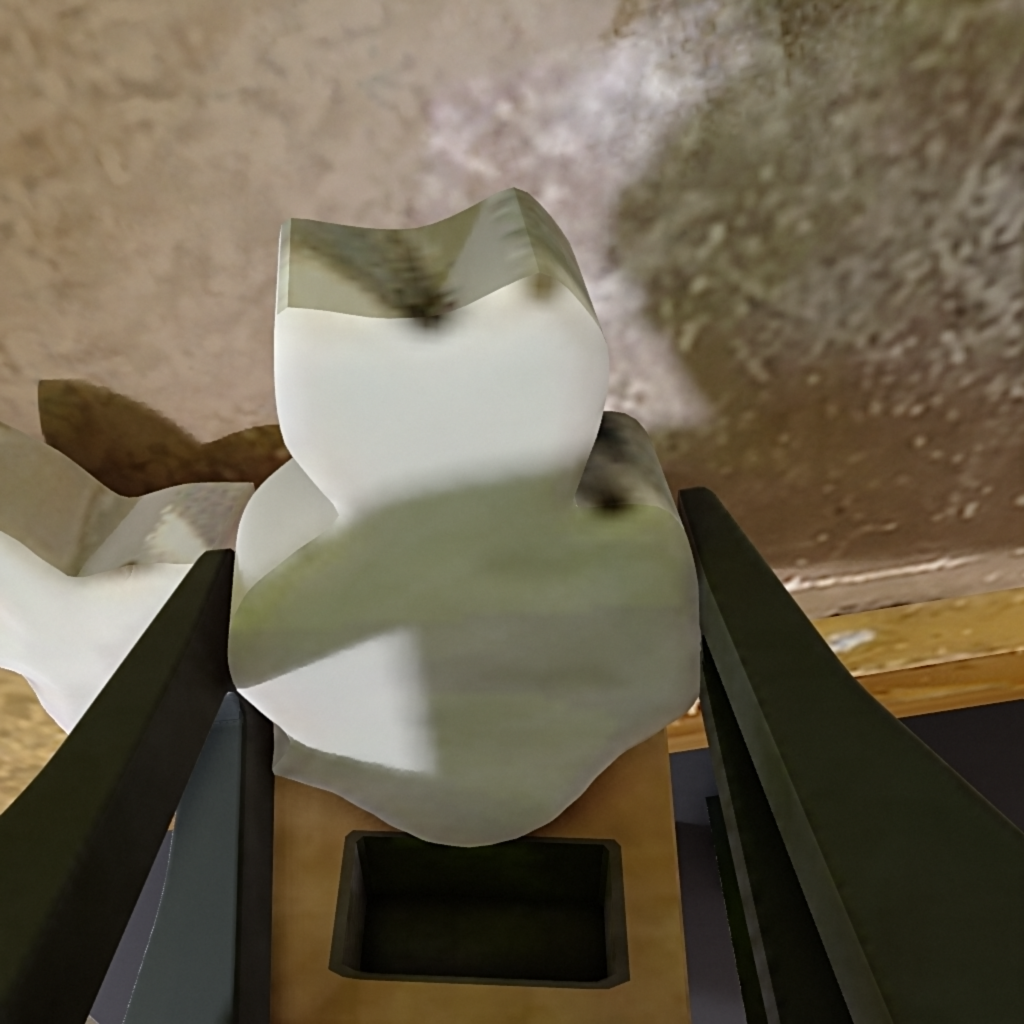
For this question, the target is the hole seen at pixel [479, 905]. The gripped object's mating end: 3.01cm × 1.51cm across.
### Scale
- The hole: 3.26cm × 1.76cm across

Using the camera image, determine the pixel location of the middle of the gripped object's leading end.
[472, 799]

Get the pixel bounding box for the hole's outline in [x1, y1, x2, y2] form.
[333, 835, 616, 983]

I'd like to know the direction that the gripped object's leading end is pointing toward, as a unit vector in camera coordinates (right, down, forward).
[0.01, 0.71, 0.70]

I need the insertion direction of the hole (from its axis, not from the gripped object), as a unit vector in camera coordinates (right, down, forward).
[0.01, 0.76, 0.65]

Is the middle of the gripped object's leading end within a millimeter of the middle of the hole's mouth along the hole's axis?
Yes

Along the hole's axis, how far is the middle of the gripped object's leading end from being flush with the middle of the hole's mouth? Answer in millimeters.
1 mm

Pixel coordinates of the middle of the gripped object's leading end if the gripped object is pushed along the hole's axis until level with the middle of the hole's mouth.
[472, 803]

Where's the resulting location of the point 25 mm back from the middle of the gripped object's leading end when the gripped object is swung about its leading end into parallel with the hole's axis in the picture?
[465, 673]

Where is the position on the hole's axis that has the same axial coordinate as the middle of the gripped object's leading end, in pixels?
[479, 901]

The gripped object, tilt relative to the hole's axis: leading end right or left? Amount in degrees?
0°

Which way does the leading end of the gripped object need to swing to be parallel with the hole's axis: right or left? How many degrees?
0°

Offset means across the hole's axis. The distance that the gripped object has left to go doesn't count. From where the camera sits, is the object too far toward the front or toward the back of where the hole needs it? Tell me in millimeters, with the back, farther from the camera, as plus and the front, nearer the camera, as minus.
+14 mm

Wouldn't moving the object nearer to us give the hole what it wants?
Yes

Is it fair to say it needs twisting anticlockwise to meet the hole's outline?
No

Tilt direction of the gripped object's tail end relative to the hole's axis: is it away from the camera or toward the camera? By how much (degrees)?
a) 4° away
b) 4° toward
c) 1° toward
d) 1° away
b

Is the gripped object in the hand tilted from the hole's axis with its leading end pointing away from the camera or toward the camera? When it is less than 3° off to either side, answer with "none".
Away

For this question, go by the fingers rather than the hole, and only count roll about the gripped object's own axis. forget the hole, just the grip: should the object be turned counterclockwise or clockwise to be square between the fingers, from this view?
clockwise

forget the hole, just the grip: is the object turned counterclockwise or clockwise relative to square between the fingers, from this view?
counterclockwise
